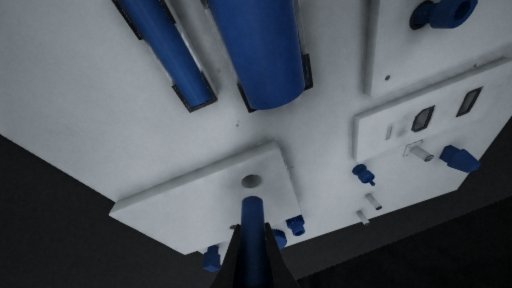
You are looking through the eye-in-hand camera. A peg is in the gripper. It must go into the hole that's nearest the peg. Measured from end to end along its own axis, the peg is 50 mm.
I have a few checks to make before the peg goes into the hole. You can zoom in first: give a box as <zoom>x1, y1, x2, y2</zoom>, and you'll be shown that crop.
<zoom>180, 138, 330, 288</zoom>
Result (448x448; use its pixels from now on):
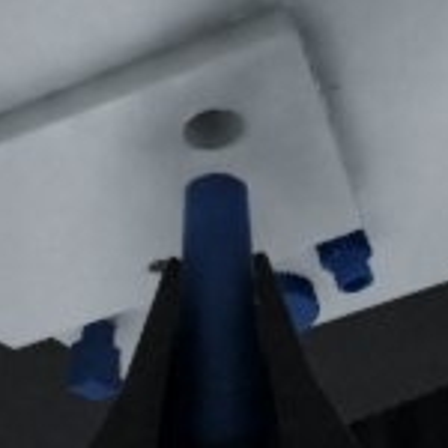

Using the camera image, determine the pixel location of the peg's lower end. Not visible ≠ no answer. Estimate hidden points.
(216, 191)

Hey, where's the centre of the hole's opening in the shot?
(213, 130)

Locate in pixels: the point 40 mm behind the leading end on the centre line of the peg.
(221, 384)

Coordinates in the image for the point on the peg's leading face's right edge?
(247, 188)

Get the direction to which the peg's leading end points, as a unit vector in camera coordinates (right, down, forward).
[-0.04, -0.57, 0.82]

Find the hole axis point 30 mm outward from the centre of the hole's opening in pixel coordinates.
(230, 229)

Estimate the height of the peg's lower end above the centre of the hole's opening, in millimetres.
19.7 mm

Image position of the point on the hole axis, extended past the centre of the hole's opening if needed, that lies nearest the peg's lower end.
(224, 191)

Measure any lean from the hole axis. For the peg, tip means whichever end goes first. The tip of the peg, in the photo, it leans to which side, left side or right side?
right
